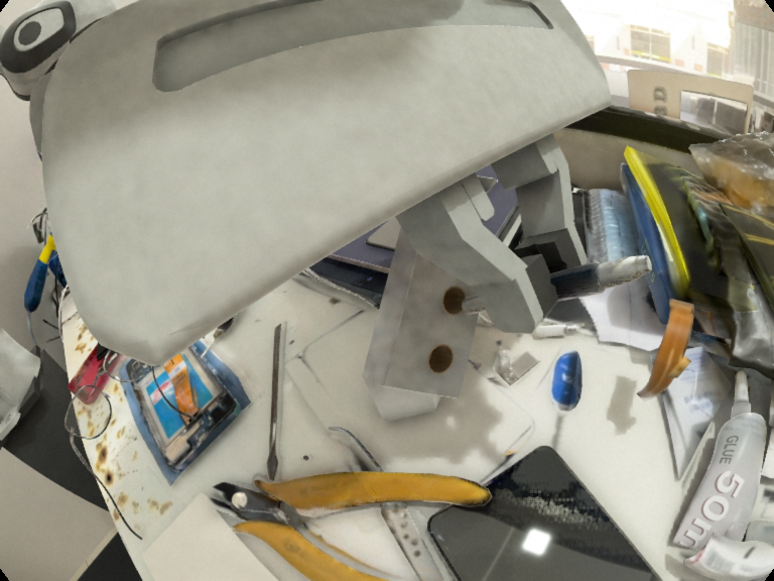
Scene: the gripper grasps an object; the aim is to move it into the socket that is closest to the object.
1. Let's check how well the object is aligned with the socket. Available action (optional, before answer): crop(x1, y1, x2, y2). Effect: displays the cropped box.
crop(420, 240, 530, 350)
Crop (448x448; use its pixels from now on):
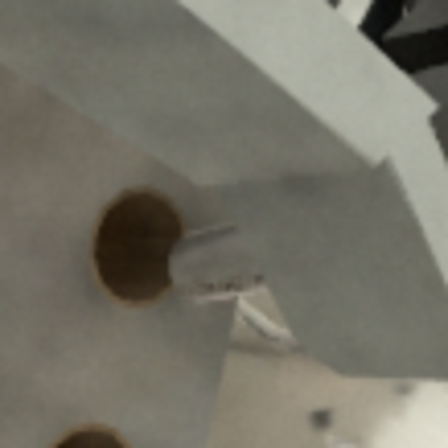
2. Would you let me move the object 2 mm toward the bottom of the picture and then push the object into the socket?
Not yet. That move goes the wrong way. Swing the object's back end 7° toward the bottom of the picture and 4° away from the viewer, pivoting on its leading end. Shift the object 2 mm toward the top of the picture. Then slide it straight in.
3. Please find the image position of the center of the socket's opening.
[140, 247]
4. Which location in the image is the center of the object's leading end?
[192, 268]
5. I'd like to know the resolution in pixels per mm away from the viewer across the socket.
7.0
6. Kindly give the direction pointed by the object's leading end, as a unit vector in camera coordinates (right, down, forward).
[-0.36, 0.16, 0.92]
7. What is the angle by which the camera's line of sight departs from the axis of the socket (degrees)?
38°
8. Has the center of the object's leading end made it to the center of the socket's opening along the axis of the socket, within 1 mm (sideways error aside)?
No
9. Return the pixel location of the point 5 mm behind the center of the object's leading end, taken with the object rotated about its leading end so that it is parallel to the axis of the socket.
[223, 267]
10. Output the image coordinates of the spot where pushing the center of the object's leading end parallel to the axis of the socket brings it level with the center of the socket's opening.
[140, 268]
